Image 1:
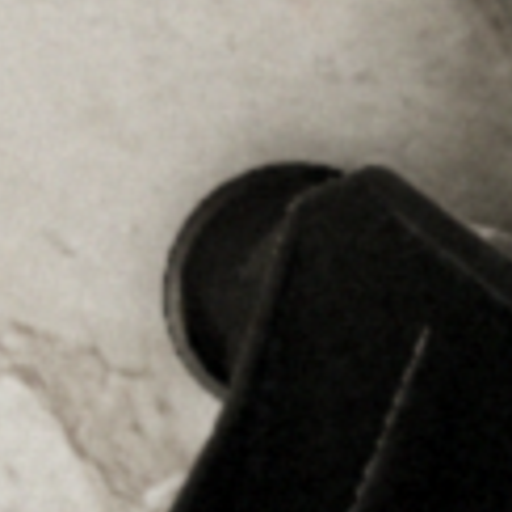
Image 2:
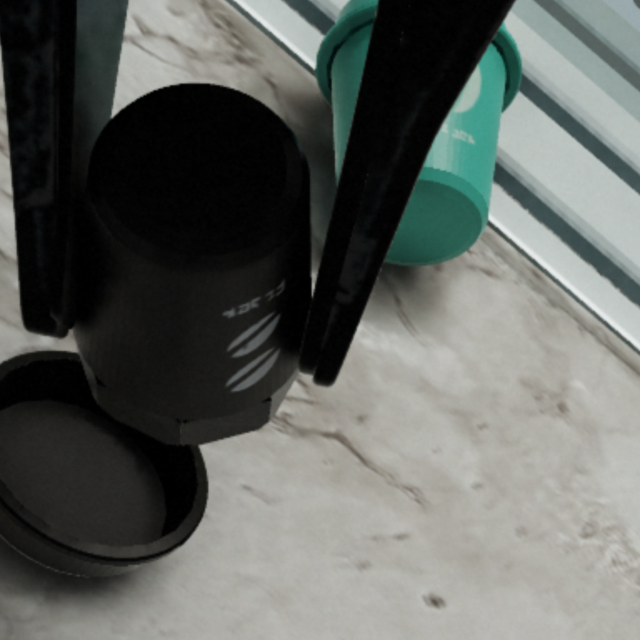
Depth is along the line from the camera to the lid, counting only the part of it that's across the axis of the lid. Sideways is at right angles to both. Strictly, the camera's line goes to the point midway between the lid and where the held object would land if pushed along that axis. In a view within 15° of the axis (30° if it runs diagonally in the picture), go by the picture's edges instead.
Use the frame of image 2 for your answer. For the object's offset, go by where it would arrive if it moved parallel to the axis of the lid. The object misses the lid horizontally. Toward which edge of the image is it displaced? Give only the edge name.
right
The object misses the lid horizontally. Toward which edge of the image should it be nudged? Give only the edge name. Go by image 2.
left
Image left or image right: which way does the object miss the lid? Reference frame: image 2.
Image right
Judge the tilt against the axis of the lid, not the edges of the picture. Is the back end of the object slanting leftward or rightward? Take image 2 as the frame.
It slants leftward.
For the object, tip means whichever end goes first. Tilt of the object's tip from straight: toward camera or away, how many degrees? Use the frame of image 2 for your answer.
Away, 22°
